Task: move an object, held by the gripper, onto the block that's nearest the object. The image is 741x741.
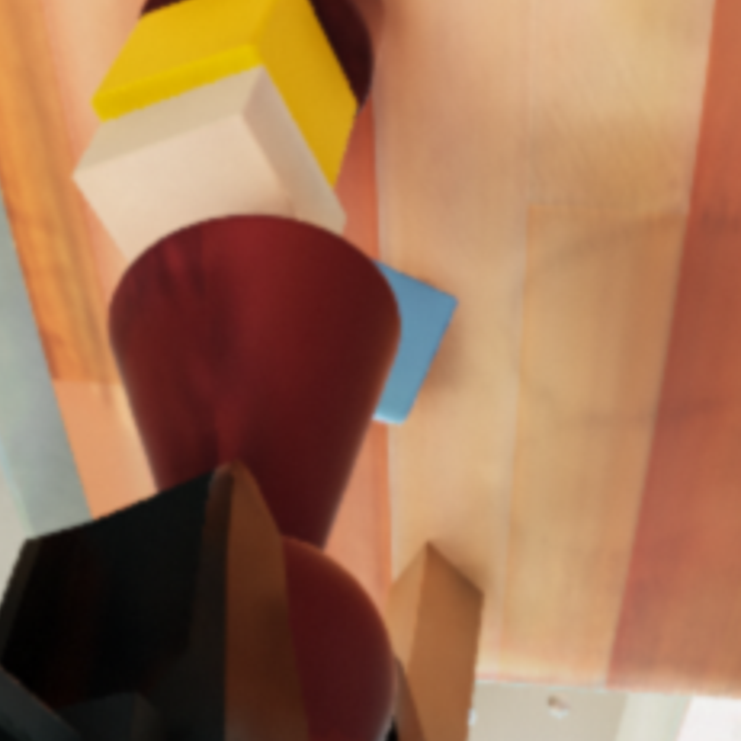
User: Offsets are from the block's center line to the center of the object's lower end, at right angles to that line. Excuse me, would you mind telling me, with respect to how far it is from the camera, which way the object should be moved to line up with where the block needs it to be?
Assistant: Nearer the camera

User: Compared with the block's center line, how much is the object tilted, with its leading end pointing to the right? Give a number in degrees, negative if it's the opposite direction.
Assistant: -11

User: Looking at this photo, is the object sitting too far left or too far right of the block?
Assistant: It's sitting too far right.

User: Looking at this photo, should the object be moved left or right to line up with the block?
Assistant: It should be moved left.

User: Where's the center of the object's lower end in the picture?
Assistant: (254, 326)

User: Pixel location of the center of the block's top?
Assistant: (200, 225)

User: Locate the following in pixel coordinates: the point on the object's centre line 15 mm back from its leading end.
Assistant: (252, 406)

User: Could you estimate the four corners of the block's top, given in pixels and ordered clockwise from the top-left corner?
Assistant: (67, 175), (242, 113), (334, 276), (165, 322)

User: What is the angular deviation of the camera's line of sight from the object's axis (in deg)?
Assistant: 42

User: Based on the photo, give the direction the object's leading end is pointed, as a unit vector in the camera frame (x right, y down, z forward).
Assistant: [-0.02, -0.70, 0.71]

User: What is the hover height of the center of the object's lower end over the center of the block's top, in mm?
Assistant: 13.2

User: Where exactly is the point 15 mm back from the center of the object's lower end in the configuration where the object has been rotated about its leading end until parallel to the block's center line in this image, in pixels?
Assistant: (229, 403)

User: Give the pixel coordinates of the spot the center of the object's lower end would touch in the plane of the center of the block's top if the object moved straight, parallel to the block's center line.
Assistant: (273, 265)
